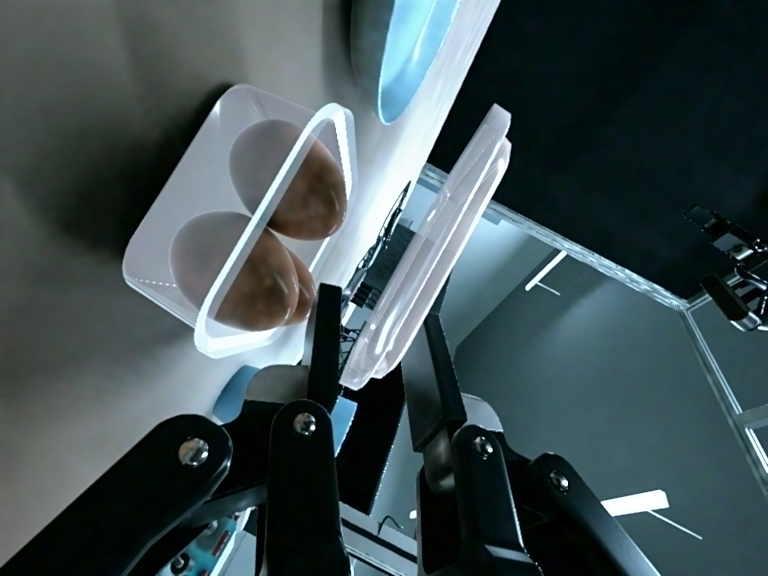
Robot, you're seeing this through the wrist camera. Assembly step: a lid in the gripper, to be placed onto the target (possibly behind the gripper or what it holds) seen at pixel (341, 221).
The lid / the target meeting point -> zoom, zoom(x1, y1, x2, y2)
zoom(170, 50, 640, 520)
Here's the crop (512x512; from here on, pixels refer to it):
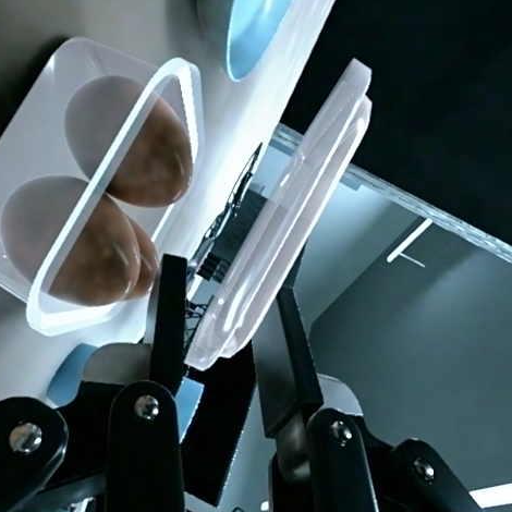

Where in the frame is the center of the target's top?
x=187, y=186

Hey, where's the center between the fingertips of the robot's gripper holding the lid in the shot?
x=220, y=295

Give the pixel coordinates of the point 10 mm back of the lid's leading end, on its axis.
x=279, y=236

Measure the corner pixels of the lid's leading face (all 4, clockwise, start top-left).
x=377, y=19, x=174, y=386, x=201, y=317, x=292, y=152

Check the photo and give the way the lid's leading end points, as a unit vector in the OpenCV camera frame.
[-0.87, -0.48, -0.02]

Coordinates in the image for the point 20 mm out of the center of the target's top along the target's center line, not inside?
x=233, y=211

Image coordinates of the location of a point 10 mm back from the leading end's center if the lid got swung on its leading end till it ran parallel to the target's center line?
x=279, y=236

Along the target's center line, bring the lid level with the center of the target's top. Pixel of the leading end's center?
x=187, y=187

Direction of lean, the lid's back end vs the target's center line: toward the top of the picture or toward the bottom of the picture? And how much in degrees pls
down, 1°

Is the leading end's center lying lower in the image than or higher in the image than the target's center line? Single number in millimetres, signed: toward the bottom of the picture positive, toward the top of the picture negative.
0.3

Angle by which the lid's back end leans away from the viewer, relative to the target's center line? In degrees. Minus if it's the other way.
1

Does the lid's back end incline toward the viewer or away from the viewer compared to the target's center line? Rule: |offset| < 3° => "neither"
neither

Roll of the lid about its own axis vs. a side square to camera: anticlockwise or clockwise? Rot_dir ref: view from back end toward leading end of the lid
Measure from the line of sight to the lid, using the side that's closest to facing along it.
clockwise
